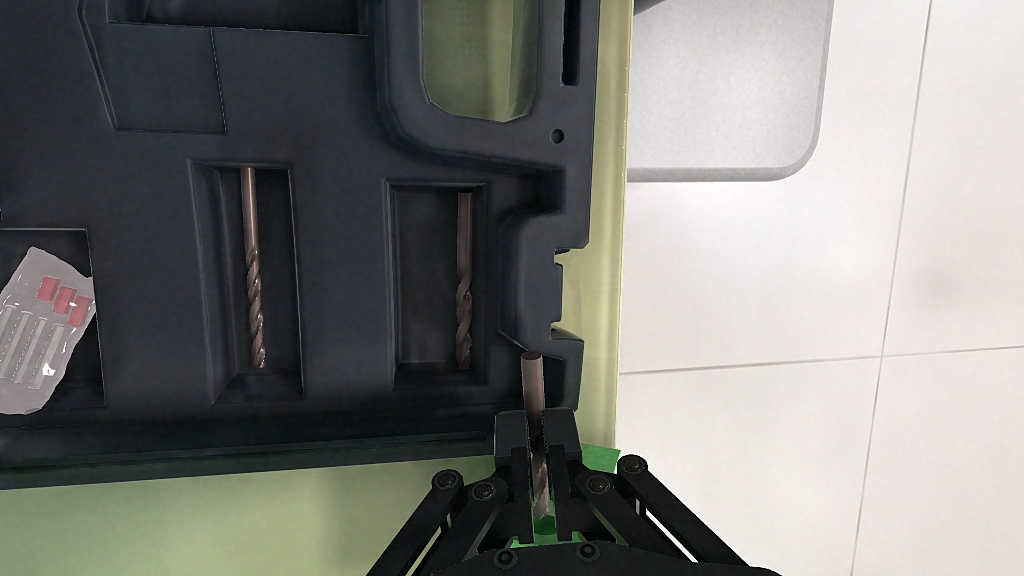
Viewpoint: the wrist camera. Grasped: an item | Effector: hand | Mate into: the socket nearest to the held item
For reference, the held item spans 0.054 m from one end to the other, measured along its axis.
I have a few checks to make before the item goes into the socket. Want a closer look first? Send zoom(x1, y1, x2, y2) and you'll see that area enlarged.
zoom(460, 406, 630, 576)
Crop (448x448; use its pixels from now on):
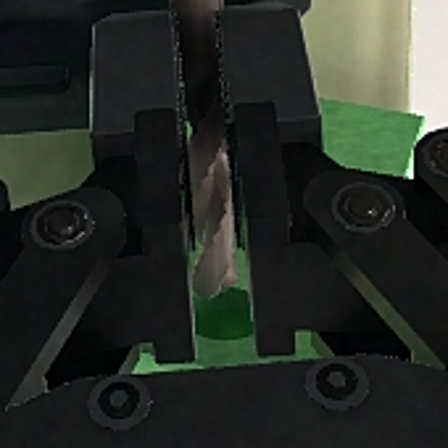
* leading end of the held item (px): (215, 293)
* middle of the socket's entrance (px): (221, 312)
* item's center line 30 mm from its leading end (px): (200, 66)
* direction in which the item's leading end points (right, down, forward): [0.07, 0.93, 0.36]
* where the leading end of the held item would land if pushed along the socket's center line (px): (214, 313)
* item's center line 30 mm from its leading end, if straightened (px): (228, 46)
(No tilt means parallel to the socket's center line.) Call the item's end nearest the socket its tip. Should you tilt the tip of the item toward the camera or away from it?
toward
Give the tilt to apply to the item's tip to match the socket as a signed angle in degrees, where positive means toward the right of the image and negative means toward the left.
-5°
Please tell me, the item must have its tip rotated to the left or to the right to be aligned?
To the left.
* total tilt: 10°
